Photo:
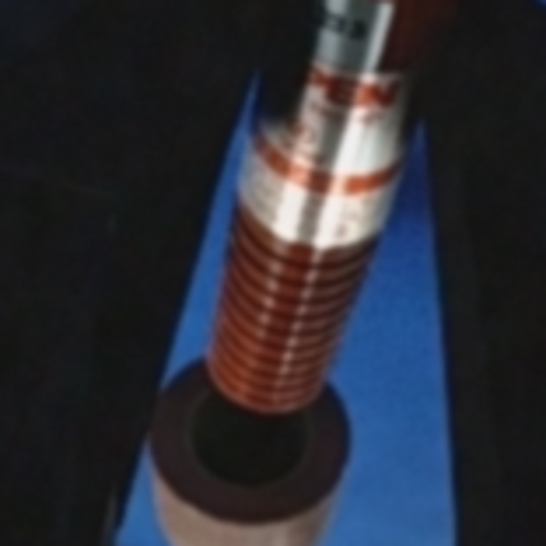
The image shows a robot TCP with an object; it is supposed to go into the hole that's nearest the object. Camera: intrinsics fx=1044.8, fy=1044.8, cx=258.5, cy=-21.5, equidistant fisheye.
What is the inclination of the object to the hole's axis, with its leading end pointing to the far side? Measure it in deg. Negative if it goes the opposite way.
-2

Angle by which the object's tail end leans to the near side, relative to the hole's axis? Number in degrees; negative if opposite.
-2

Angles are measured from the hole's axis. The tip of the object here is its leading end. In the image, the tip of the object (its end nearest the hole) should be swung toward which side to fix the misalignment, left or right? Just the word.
right

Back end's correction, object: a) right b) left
b

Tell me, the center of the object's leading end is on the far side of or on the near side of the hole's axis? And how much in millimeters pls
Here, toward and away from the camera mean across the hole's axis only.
0 mm

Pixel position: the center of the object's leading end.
(268, 361)

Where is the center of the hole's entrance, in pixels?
(249, 432)

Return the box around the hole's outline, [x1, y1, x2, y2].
[190, 381, 308, 485]

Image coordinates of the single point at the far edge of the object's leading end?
(271, 311)

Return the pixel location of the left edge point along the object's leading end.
(207, 354)

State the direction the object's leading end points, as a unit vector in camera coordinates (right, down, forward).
[-0.13, 0.77, 0.62]

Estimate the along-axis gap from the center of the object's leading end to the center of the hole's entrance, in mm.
24

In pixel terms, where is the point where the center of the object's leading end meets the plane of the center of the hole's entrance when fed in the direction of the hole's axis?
(261, 433)

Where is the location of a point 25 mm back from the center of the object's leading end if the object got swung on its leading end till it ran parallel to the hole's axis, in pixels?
(276, 262)

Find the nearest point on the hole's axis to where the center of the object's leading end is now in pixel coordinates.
(254, 360)
